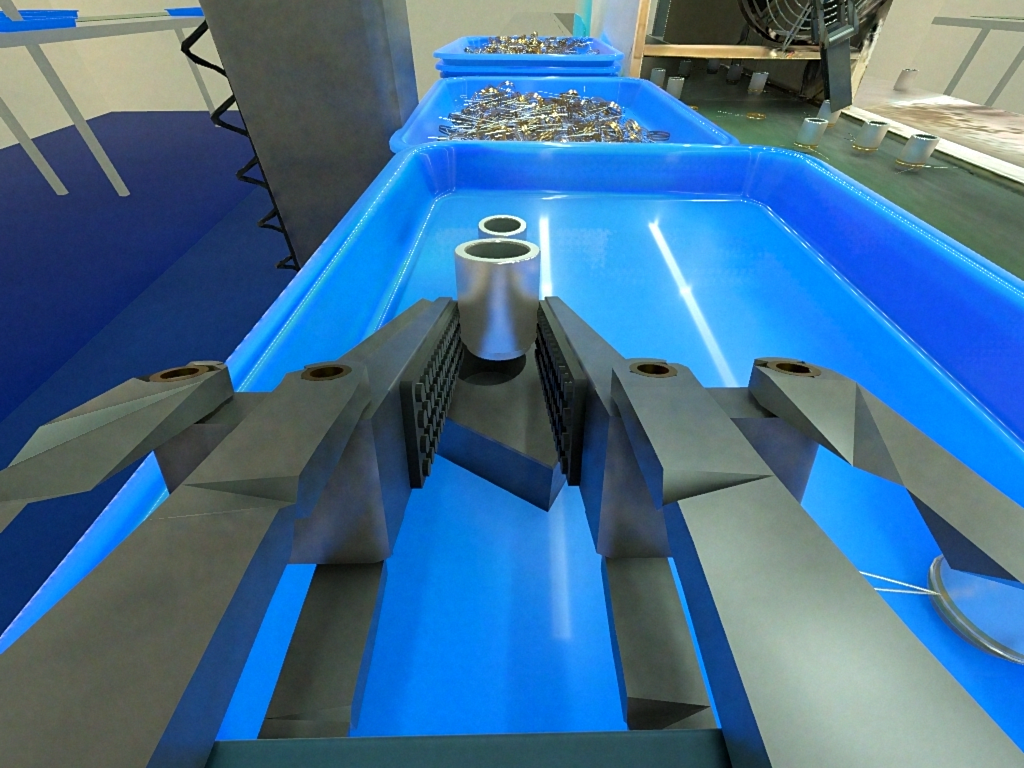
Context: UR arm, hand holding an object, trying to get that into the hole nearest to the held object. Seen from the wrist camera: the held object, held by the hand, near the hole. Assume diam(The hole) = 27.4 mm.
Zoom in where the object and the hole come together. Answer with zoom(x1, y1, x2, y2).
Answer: zoom(370, 170, 650, 450)
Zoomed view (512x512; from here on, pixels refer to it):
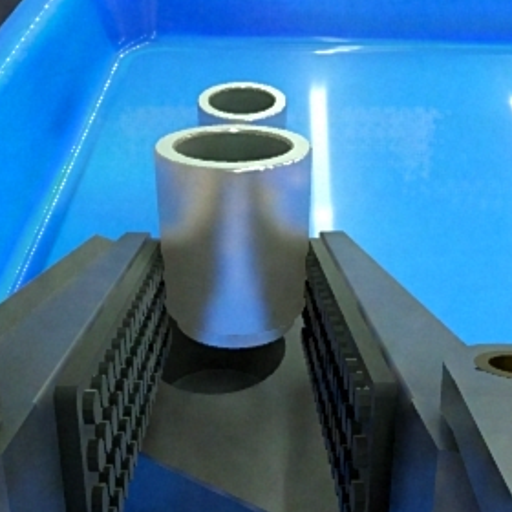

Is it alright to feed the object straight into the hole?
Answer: No. Swing the object's top 10 degrees closer to the camera, pivoting on its lower end. Move the object 4.1 mm left and 5.2 mm farther from the camera. Then push it straight in.

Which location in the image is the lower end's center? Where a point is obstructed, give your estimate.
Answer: (235, 319)

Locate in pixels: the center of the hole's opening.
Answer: (215, 345)

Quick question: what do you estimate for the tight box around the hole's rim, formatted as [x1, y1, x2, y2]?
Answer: [143, 302, 285, 394]

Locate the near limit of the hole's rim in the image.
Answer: (216, 394)

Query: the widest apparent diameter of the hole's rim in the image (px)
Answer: 142 px

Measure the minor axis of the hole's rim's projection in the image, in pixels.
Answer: 92 px

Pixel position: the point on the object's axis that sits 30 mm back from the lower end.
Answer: (233, 151)

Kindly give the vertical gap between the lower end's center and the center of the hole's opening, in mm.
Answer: 10.4 mm

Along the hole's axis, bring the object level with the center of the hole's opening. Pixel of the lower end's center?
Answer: (236, 362)

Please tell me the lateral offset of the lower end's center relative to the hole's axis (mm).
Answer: 6.6 mm
